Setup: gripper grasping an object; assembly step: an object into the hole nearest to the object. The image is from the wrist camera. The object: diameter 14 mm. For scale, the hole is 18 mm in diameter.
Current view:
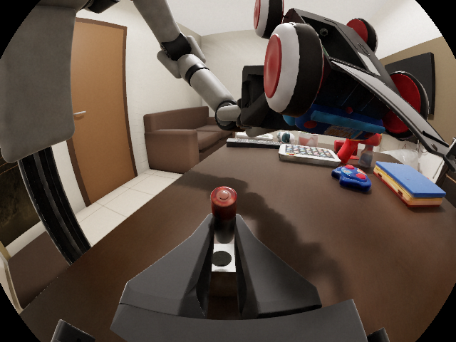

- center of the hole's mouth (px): (221, 258)
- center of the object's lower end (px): (224, 235)
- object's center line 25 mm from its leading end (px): (224, 219)
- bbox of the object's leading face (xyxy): [215, 227, 233, 244]
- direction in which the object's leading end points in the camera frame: [-0.01, 0.72, 0.69]
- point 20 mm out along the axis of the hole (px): (220, 242)
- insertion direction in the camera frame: [0.01, 0.92, 0.39]
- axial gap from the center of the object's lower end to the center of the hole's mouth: 27.2 mm
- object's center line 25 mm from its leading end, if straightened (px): (223, 208)
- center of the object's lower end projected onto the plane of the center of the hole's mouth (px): (225, 257)
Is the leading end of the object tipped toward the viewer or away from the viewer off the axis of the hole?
away
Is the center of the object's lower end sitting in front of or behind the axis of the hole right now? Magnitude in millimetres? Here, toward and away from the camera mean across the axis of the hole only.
0.3 mm behind
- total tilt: 21 degrees
